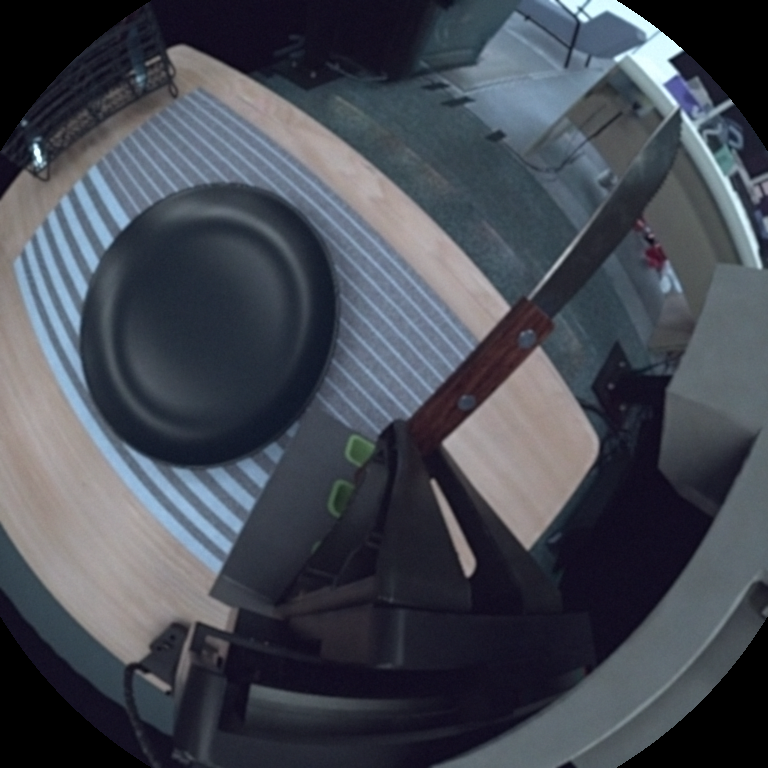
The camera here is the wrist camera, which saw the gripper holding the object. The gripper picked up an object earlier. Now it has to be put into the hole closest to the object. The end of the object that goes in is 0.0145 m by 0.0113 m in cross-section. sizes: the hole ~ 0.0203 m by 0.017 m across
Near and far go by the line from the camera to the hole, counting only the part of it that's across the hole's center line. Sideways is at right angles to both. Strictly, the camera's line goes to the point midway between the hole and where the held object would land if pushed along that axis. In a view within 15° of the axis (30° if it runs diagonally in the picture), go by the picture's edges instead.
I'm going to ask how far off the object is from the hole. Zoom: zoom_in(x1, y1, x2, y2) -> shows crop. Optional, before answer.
zoom_in(300, 400, 460, 560)
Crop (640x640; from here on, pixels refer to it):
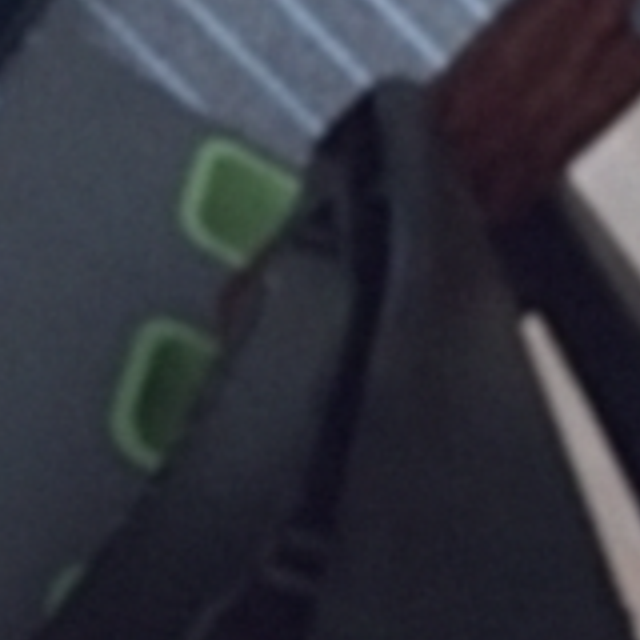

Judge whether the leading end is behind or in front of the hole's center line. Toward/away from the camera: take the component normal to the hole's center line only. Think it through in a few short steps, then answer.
Leading end at (266, 343), hole at (222, 421)
Gap along the axis ≈ 6.5 mm
Pushed straight in, it lands at (237, 373)
Its miss has a component of 44.7 px away from the viewer
Scale that way ≈ 6.36 px/mm
Offset = 44.7 / 6.36 = 7.0 mm
Final answer: behind

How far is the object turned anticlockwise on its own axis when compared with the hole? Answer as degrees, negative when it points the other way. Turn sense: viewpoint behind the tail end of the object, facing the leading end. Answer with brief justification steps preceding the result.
Across its leading end, its midline runs from (210, 326) to (320, 360)
Matched to the hole, that would run from (212, 314) to (319, 371)
So it's rolled about 13° anticlockwise
Final answer: +13

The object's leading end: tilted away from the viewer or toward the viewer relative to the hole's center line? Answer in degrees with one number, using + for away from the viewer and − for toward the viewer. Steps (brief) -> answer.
If it were straight, the object would be seen about 47° from end-on
It's seen about 43° from end-on
Its tail end leans 47 - 43 = 4° toward the viewer, so its leading end points away from the viewer
Final answer: +4

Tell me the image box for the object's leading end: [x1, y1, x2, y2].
[209, 294, 320, 394]

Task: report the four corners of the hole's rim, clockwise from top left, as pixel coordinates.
(159, 324), (311, 404), (289, 521), (123, 439)

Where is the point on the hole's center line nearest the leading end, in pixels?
(252, 393)
